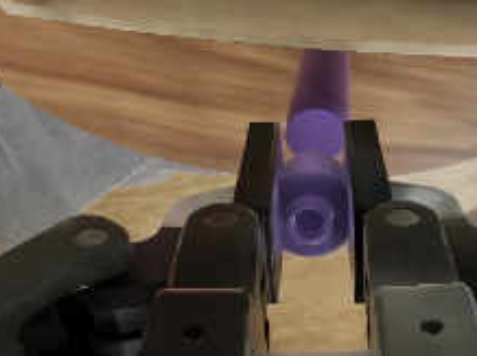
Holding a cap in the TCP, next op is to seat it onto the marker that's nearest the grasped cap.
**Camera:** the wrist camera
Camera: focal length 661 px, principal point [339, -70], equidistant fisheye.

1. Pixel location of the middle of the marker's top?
[316, 136]

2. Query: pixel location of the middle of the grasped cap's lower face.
[313, 184]

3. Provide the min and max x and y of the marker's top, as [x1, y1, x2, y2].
[285, 108, 347, 163]

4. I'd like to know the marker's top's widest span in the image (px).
62 px

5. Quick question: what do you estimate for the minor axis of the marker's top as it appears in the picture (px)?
55 px

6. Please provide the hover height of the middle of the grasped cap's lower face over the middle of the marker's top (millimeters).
21.2 mm

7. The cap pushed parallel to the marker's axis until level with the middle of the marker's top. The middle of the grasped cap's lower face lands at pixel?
[315, 145]

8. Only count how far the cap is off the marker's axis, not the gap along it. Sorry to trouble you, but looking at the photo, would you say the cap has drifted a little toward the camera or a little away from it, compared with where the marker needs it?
away

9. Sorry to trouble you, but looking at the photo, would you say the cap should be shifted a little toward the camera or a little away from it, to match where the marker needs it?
toward

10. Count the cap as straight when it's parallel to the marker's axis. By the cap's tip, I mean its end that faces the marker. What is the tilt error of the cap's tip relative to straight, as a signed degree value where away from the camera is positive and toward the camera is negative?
+11°

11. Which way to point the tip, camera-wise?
Toward the camera.

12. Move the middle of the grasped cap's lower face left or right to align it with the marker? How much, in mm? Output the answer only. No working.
Right, 0.1 mm

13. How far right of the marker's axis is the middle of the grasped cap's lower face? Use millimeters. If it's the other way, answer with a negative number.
-0.1
